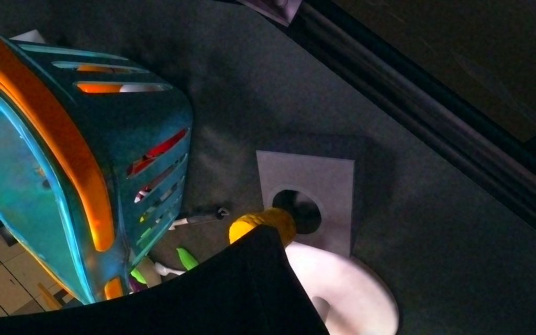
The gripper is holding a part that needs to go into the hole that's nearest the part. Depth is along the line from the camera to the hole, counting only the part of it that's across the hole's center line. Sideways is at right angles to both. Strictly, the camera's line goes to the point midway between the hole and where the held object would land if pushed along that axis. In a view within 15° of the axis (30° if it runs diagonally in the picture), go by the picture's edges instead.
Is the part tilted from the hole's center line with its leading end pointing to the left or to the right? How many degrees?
Right, 13°

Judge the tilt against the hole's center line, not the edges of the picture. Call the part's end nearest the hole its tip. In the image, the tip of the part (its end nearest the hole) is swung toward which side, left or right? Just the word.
right

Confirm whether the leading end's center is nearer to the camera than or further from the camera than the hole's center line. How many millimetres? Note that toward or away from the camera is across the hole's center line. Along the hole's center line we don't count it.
Further, 12.7 mm

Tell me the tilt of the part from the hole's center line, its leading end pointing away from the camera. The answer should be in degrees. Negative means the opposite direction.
1

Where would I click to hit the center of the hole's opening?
[295, 212]

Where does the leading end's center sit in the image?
[282, 223]

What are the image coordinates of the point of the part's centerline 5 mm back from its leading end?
[278, 226]

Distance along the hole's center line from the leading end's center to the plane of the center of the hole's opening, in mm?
4.0 mm

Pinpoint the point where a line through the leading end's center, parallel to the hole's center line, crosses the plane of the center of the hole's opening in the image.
[284, 220]
